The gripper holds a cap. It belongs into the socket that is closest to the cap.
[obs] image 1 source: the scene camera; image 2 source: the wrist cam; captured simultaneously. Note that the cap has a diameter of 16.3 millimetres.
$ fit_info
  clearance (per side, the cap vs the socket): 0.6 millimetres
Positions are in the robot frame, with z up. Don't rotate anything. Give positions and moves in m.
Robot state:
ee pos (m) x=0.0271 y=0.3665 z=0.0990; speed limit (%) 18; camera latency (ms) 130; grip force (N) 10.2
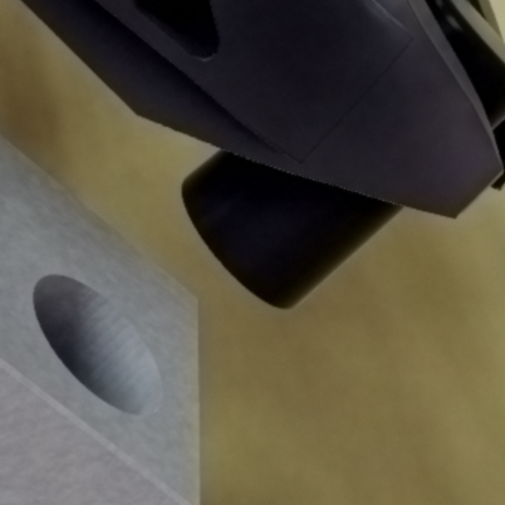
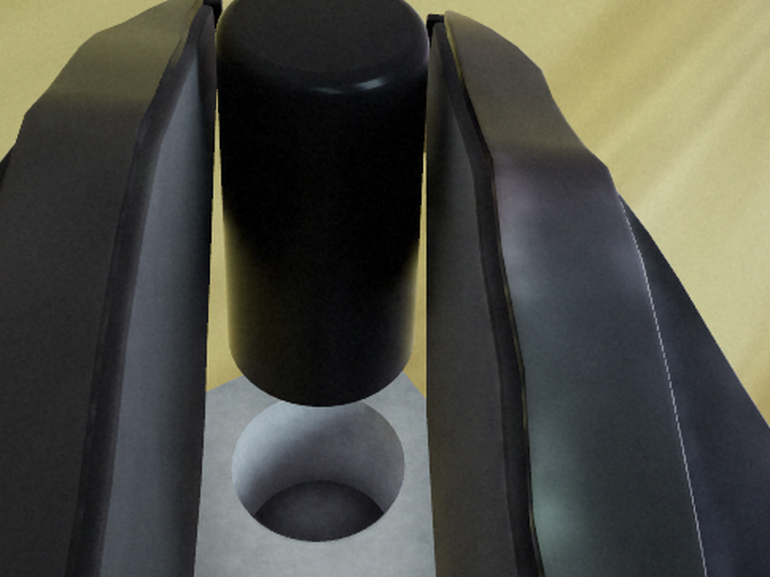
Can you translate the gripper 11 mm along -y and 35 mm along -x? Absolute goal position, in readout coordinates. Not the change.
x=-0.0079 y=0.3555 z=0.0990
